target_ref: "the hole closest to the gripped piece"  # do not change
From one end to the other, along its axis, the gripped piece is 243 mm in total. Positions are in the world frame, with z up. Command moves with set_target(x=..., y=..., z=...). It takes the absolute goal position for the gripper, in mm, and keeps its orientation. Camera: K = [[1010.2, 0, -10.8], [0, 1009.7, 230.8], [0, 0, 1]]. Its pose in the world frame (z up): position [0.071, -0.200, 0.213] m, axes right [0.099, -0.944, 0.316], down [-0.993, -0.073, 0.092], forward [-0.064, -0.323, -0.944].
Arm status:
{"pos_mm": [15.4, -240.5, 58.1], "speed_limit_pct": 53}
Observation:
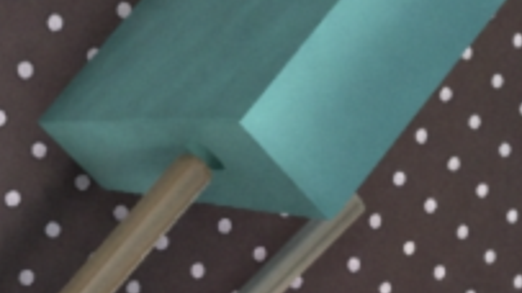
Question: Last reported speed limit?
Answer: 53%
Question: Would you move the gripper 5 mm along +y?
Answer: set_target(x=15.4, y=-235.5, z=58.1)
